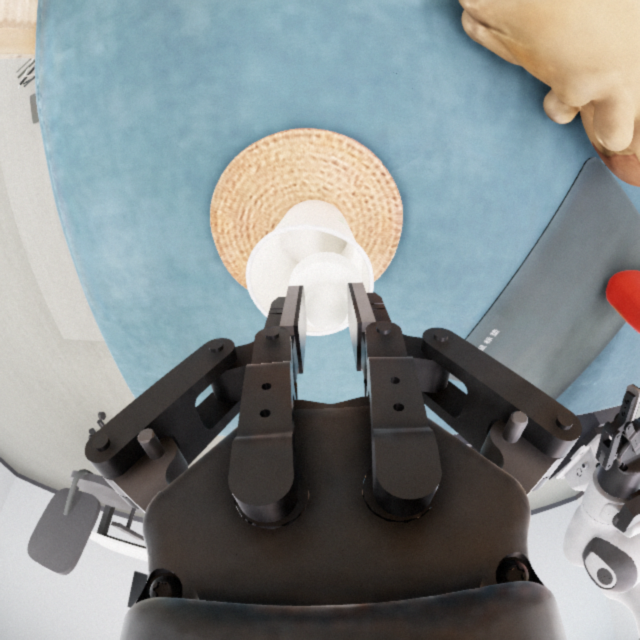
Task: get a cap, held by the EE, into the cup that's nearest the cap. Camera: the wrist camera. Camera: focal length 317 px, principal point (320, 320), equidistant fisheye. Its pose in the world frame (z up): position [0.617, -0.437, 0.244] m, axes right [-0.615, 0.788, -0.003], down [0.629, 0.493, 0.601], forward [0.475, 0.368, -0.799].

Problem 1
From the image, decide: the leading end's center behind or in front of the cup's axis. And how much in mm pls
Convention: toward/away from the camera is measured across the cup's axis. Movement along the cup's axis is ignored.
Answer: In front, 5.3 mm
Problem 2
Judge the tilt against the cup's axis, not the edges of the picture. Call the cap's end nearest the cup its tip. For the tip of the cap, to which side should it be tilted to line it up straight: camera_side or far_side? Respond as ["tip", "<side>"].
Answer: ["tip", "camera_side"]
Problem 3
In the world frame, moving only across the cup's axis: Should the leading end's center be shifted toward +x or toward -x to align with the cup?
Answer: +x
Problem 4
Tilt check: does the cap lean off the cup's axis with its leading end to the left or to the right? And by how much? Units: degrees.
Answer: 0 deg
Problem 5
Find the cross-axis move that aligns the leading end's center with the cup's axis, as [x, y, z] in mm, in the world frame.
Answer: [9.7, -4.1, 0.0]
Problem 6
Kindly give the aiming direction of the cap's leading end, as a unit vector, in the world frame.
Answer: [0.09, 0.06, -0.99]
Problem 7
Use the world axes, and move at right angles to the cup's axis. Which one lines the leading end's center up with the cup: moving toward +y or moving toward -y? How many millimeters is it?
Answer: -y, 4.1 mm
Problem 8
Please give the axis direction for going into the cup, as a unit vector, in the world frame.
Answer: [0.00, 0.00, -1.00]
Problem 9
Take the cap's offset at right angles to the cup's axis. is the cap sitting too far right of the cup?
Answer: yes
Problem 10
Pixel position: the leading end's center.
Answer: (325, 286)
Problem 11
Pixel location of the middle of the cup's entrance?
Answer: (309, 286)
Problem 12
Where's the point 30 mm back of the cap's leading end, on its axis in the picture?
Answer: (327, 314)
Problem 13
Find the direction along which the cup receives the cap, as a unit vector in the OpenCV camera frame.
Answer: [0.00, -0.60, 0.80]
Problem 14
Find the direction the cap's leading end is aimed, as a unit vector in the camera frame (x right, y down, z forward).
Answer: [-0.01, -0.51, 0.86]
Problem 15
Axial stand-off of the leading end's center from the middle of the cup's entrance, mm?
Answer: 8.5 mm
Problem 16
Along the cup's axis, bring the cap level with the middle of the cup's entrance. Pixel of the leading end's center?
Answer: (325, 278)
